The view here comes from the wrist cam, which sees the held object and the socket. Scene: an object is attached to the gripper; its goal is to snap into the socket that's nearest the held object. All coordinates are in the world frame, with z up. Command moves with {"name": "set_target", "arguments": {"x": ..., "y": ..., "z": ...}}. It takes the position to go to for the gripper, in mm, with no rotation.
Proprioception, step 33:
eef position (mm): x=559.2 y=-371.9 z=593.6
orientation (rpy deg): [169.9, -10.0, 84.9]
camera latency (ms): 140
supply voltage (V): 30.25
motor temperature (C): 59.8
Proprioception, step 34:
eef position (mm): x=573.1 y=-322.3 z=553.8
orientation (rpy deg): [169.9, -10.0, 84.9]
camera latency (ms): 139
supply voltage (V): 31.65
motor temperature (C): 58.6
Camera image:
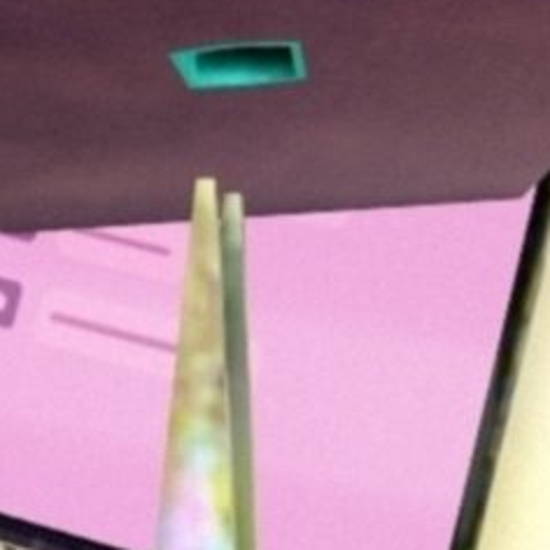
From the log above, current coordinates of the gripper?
x=573.1 y=-322.3 z=553.8
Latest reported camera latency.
139 ms
